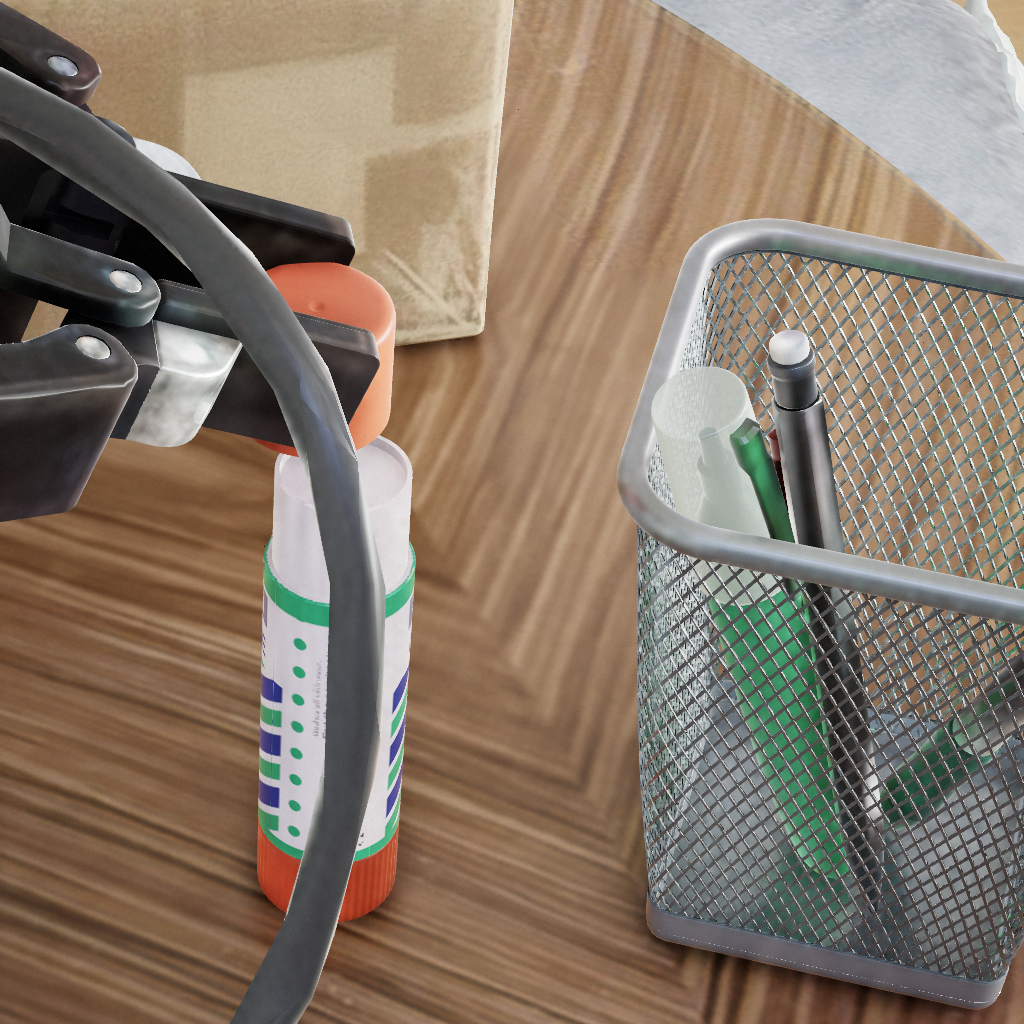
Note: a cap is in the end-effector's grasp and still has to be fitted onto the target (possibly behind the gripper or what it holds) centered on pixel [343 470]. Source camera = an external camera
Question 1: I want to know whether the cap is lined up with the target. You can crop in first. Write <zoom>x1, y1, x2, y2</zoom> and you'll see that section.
<zoom>140, 250, 540, 650</zoom>
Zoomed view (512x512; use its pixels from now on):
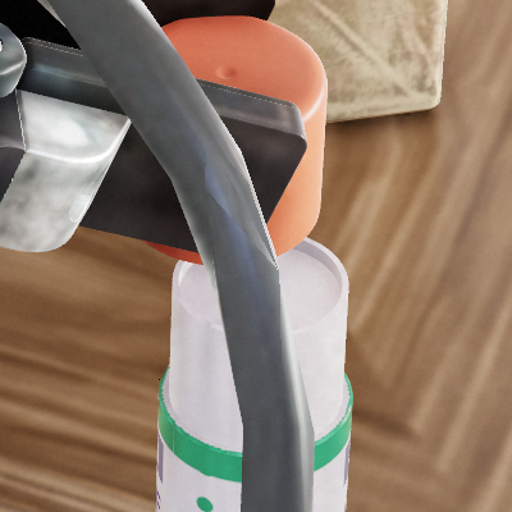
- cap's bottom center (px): (219, 200)
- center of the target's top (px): (260, 281)
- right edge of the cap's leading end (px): (320, 206)
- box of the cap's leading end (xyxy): [118, 136, 319, 268]
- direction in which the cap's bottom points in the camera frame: [-0.08, 0.73, 0.67]
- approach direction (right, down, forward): [-0.07, 0.77, 0.63]
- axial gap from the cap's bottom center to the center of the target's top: 12 mm
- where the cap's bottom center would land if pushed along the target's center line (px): (217, 274)
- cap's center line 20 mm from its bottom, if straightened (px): (223, 75)
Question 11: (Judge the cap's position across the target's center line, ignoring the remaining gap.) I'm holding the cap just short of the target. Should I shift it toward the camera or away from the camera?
I should shift it toward the camera.
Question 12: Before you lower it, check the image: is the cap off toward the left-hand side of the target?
Yes
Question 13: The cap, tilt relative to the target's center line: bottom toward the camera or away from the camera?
away
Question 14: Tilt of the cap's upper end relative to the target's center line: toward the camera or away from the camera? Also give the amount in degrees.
toward, 3.4 deg
